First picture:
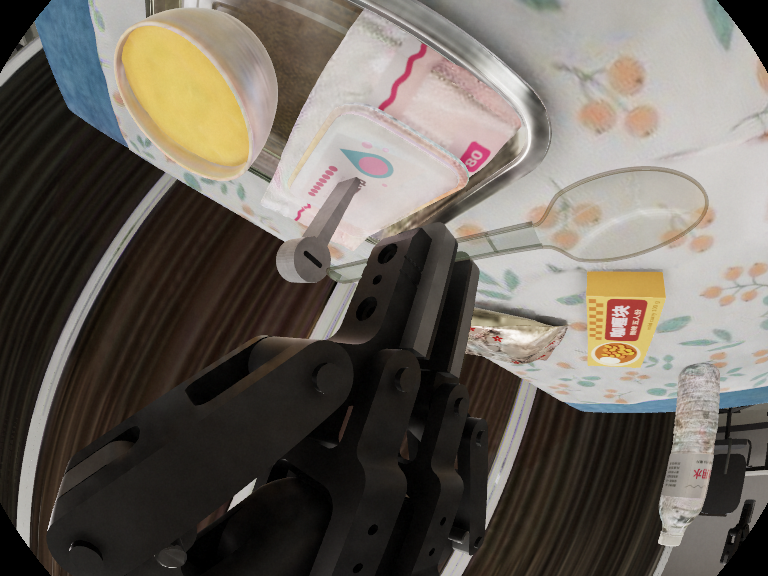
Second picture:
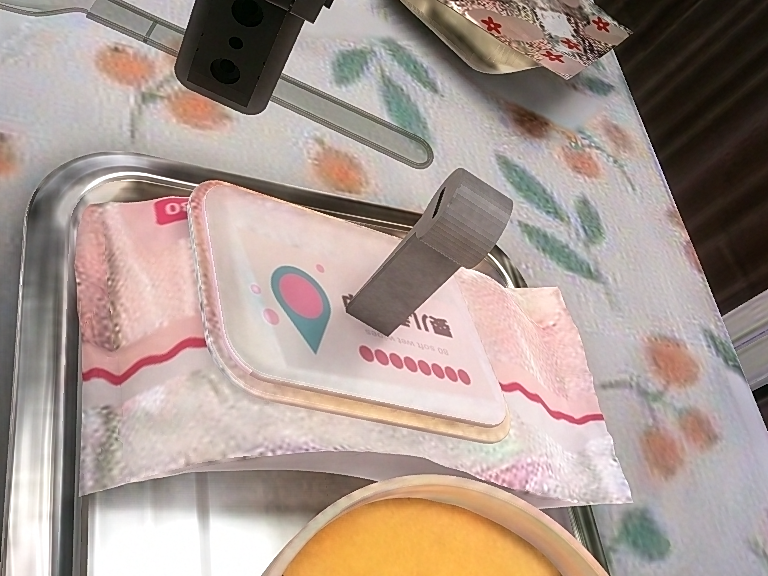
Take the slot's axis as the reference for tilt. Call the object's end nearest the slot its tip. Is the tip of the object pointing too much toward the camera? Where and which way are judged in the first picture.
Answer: No

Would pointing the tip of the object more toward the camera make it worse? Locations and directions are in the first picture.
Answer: No

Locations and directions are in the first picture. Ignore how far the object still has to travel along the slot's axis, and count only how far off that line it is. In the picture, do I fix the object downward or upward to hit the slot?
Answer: Fix it upward in the picture.

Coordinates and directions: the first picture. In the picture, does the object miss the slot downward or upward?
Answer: It misses downward in the picture.

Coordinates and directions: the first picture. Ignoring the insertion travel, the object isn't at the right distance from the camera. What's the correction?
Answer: Bring it closer to the camera.

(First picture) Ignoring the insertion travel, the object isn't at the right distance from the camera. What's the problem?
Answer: It's too far from the camera.

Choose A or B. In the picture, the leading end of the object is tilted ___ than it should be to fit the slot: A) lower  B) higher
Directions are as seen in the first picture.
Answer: A

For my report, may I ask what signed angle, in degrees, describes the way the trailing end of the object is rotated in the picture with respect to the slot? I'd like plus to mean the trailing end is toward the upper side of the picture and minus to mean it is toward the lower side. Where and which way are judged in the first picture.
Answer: +8°

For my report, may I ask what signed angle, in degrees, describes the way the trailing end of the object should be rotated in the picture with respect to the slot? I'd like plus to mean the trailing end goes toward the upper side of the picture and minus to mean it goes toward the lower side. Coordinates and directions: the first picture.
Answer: -8°
